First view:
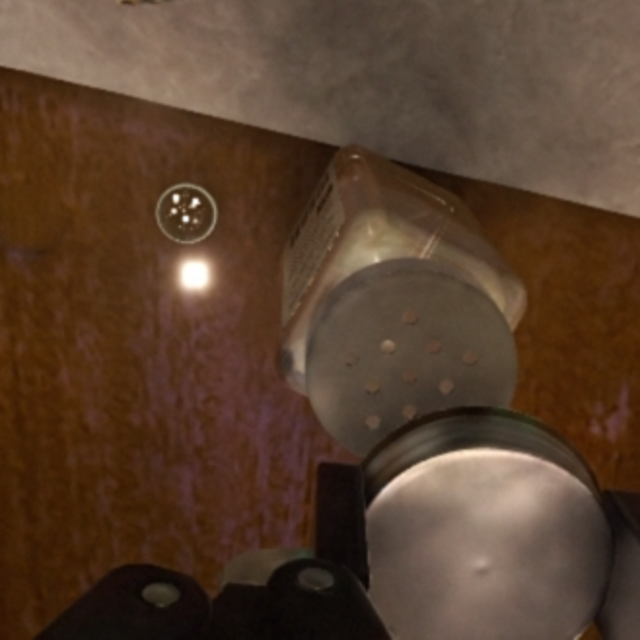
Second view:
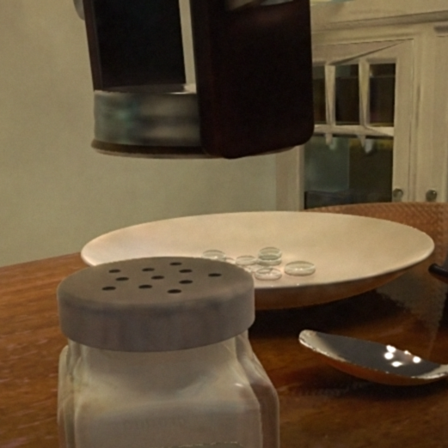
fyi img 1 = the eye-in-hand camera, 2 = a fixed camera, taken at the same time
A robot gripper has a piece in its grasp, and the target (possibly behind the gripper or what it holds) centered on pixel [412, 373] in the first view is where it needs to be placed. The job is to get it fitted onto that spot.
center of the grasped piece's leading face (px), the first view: (470, 521)
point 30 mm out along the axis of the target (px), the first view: (433, 447)
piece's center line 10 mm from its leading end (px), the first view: (479, 556)
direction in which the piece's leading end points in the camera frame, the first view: [0.03, -0.30, 0.95]
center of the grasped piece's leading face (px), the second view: (192, 146)
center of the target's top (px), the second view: (154, 277)
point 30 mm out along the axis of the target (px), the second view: (146, 130)
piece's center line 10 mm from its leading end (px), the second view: (192, 99)
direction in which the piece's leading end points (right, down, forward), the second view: [0.02, 0.97, 0.26]
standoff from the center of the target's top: 24.7 mm
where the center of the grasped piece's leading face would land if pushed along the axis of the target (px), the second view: (196, 258)
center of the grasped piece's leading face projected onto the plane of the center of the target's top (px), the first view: (448, 452)
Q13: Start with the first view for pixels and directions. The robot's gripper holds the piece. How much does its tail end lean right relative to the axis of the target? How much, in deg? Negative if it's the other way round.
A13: -2
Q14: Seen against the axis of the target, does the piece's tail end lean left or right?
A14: left
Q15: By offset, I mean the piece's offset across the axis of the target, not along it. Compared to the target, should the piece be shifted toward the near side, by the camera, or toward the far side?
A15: Toward the near side, 18.0 mm.
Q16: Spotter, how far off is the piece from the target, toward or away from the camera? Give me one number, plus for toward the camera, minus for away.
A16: -18.0 mm
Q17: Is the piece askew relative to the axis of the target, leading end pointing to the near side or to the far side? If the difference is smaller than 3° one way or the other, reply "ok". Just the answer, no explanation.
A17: ok
